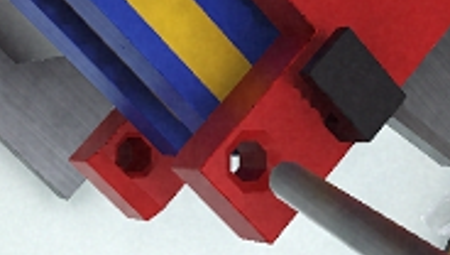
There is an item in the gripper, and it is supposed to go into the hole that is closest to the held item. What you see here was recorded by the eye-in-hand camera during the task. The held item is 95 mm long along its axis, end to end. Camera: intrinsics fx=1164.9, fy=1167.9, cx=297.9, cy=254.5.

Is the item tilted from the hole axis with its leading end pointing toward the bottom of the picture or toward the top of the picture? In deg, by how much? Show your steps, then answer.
Leading end at (276, 172)
30 mm back along its center line: (348, 219)
If it were straight, that would be at (373, 179)
The difference has a component of 41.5 px toward the bottom of the picture
At about 6.95 px/mm, that's 41.5 / 6.95 = 6.0 mm
Its tail end leans asin(6.0 / 30) = 12° that way, so its leading end points toward the top of the picture
Answer: Up, 12 deg
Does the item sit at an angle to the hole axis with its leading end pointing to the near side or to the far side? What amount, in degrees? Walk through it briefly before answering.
Leading end at (276, 172)
30 mm back along its center line: (348, 219)
If it were straight, that would be at (373, 179)
The difference has a component of 20.0 px to the near side
At about 5.86 px/mm, that's 20.0 / 5.86 = 3.4 mm
Its tail end leans asin(3.4 / 30) = 7° that way, so its leading end points to the far side
Answer: Far side, 7 deg
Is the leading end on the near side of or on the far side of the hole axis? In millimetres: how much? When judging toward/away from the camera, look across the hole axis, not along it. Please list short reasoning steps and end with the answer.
Leading end at (276, 172), hole at (254, 161)
Gap along the axis ≈ 18.4 mm
Pushed straight in, it lands at (228, 169)
Its miss has a component of 25.1 px to the near side
Scale that way ≈ 4.94 px/mm
Offset = 25.1 / 4.94 = 5.1 mm
Answer: Near side, 5.1 mm
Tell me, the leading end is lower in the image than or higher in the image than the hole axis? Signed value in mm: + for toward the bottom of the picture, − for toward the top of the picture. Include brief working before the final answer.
Leading end at (276, 172), hole at (254, 161)
Gap along the axis ≈ 18.4 mm
Pushed straight in, it lands at (228, 169)
Its miss has a component of 9.6 px toward the bottom of the picture
Scale that way ≈ 5.53 px/mm
Offset = 9.6 / 5.53 = 1.7 mm
Answer: 1.7
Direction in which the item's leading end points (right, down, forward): [-0.36, -0.29, 0.89]
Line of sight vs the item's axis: 24 deg
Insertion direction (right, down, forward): [-0.49, -0.09, 0.87]
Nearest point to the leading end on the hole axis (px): (303, 164)
